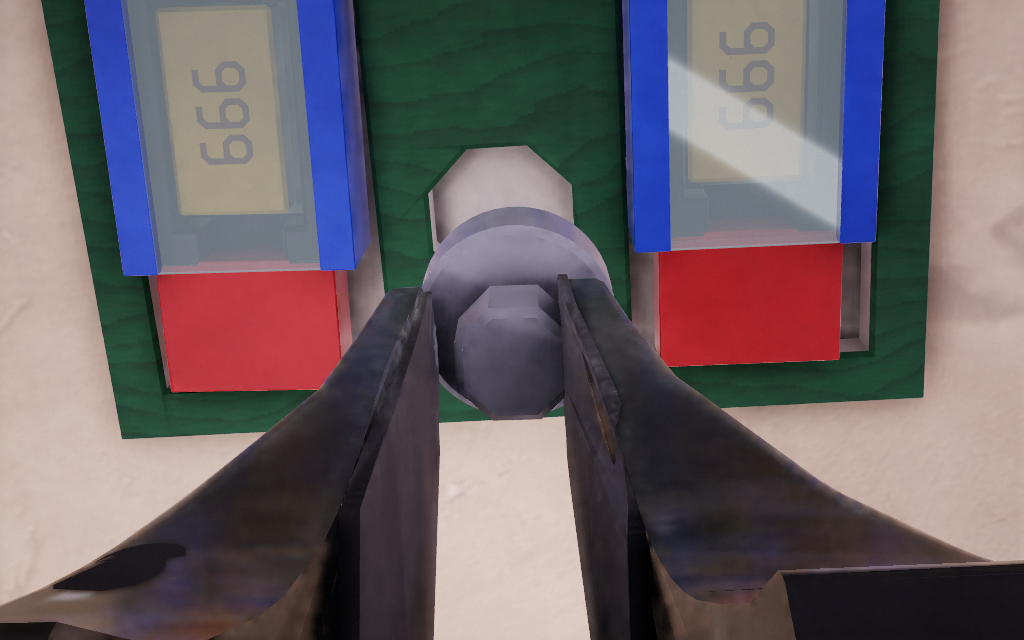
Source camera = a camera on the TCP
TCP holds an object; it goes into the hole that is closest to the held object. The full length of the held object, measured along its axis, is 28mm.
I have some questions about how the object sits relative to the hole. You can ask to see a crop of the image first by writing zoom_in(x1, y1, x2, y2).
zoom_in(200, 20, 760, 580)
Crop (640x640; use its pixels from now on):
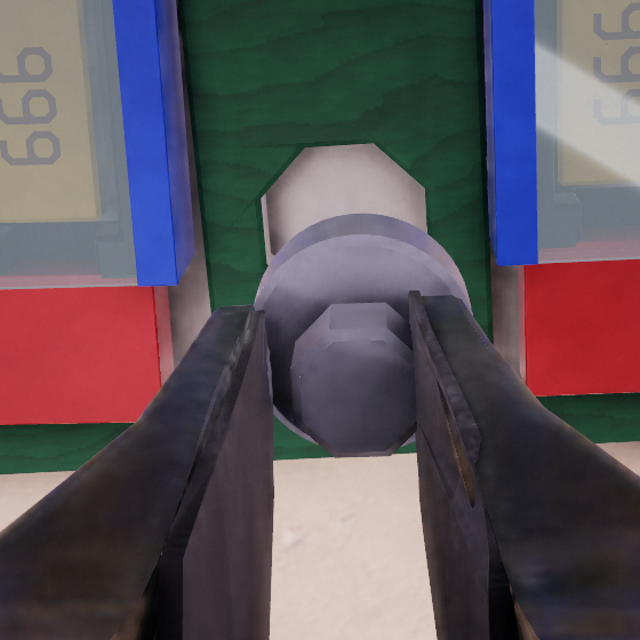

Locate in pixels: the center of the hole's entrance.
(344, 227)

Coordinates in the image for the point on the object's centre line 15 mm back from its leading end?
(361, 356)

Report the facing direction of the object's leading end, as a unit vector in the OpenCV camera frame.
[0.01, -0.31, 0.95]

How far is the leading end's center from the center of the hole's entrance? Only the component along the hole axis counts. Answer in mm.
Unclear when looking along the axis: roughly 59 to 85 mm. A side view would settle it.

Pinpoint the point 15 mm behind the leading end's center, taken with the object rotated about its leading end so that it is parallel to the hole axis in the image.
(359, 357)

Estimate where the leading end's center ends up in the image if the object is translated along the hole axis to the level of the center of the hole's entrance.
(373, 183)

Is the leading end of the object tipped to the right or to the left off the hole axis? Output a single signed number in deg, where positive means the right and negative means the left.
-0.9

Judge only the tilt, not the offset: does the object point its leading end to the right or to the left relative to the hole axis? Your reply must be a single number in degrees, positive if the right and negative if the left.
-0.9

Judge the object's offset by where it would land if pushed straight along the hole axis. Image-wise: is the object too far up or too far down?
Too far up

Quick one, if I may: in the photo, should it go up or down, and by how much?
Down, 8.1 mm

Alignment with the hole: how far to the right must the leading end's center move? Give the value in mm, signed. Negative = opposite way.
-5.1

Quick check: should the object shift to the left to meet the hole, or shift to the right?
It should shift to the left.

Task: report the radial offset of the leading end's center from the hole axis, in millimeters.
9.5 mm
